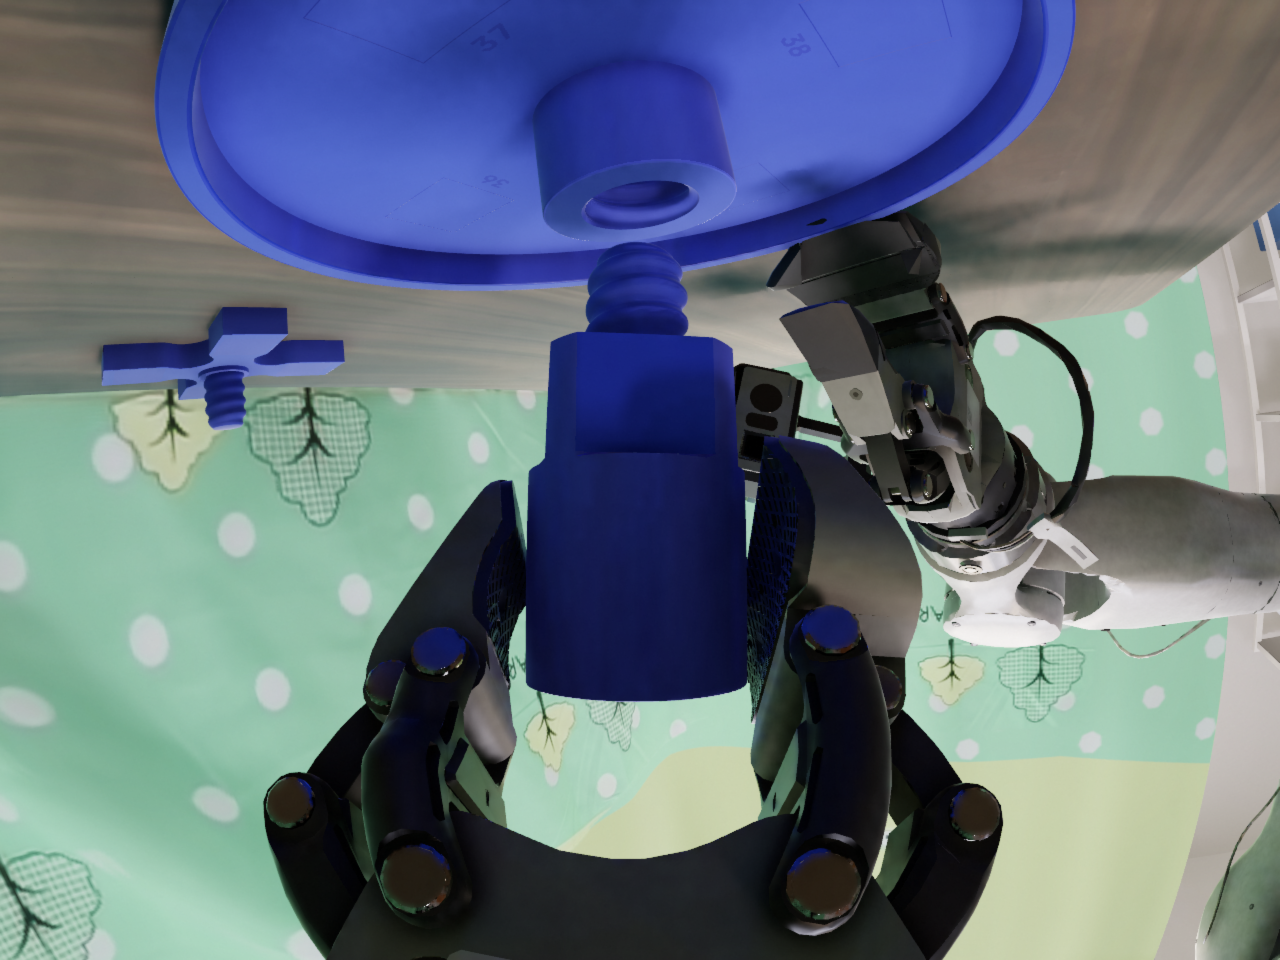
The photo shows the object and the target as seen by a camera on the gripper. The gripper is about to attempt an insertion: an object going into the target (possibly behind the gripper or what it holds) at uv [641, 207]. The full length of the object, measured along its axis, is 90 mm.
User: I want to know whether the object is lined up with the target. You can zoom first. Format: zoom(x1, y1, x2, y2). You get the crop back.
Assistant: zoom(370, 50, 920, 600)
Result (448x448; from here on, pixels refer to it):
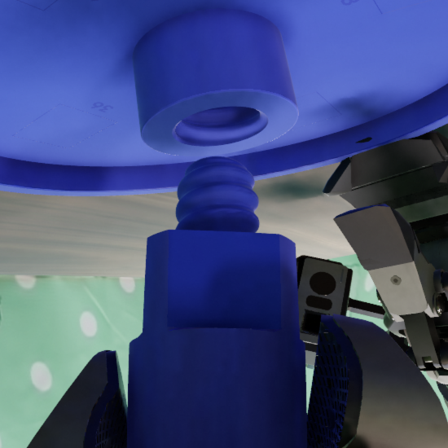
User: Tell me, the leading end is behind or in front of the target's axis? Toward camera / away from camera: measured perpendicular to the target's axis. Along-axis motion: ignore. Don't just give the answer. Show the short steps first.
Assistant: Leading end at (217, 171), target at (221, 128)
Gap along the axis ≈ 11.4 mm
Pushed straight in, it lands at (211, 134)
Its miss has a component of 4.8 px away from the viewer
Scale that way ≈ 1.38 px/mm
Offset = 4.8 / 1.38 = 3.5 mm
Answer: Behind
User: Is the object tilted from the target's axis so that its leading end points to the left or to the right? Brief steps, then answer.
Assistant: Leading end at (217, 171)
50 mm back along its center line: (216, 350)
If it were straight, that would be at (243, 351)
The difference has a component of 25.1 px to the left
At about 3.91 px/mm, that's 25.1 / 3.91 = 6.4 mm
Its back end leans asin(6.4 / 50) = 7° that way, so its leading end points to the right
Answer: Right
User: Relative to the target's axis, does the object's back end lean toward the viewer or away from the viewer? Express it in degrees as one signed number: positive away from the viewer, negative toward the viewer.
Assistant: -12
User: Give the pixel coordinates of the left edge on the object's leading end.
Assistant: (185, 173)
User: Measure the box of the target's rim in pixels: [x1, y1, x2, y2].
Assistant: [174, 107, 267, 146]
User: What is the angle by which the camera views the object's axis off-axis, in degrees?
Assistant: 59 deg
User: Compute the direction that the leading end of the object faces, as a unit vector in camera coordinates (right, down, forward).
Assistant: [0.00, -0.98, 0.18]
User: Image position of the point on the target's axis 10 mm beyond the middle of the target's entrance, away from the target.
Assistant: (226, 161)
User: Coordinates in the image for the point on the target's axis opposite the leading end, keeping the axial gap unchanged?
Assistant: (227, 165)
